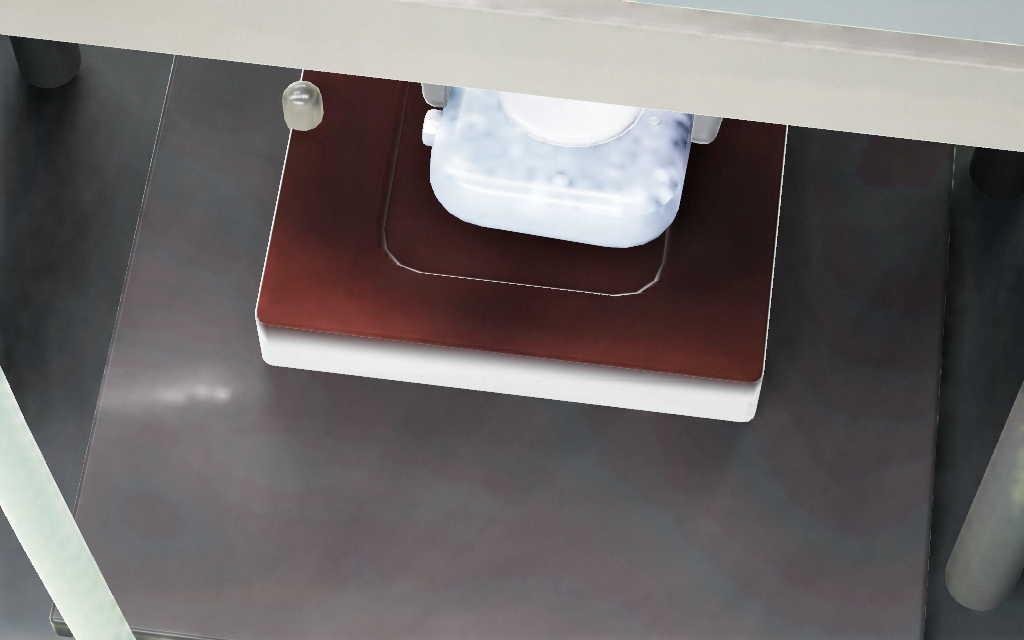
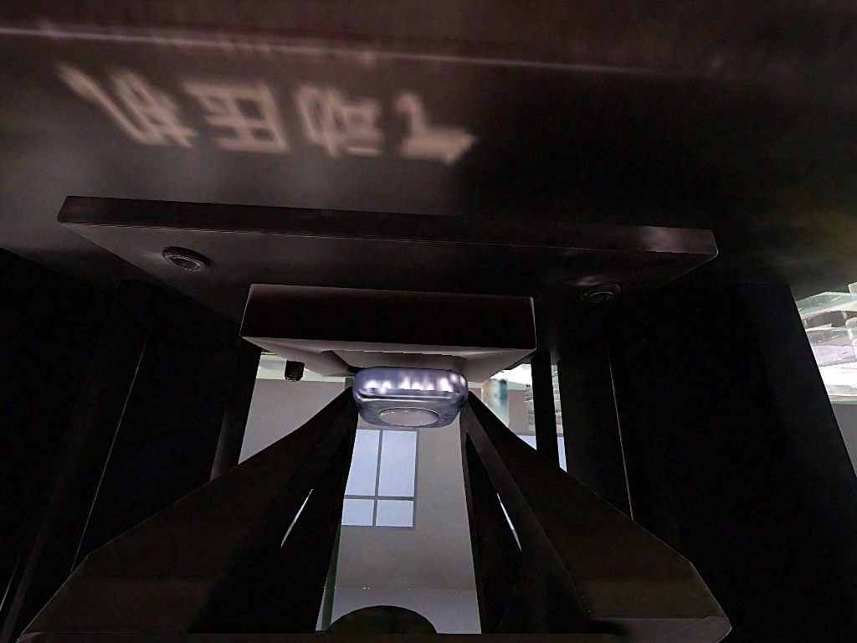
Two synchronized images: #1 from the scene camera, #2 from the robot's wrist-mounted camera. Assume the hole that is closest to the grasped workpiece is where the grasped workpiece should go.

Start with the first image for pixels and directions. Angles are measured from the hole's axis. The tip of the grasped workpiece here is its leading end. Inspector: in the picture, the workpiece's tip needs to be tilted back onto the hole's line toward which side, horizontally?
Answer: Right

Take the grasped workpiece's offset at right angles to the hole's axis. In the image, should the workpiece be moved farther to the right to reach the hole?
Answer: No

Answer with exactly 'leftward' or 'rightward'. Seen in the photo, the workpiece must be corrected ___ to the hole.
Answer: leftward

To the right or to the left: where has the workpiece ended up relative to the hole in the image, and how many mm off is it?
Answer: To the right, 4.8 mm

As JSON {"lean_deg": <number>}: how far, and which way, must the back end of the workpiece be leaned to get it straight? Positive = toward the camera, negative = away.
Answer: {"lean_deg": 13}

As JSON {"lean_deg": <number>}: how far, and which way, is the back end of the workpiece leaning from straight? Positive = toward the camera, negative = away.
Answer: {"lean_deg": -13}

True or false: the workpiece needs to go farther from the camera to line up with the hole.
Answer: True

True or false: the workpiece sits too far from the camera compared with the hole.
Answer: False

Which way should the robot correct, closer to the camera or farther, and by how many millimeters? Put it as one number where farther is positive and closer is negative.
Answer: +3.6 mm
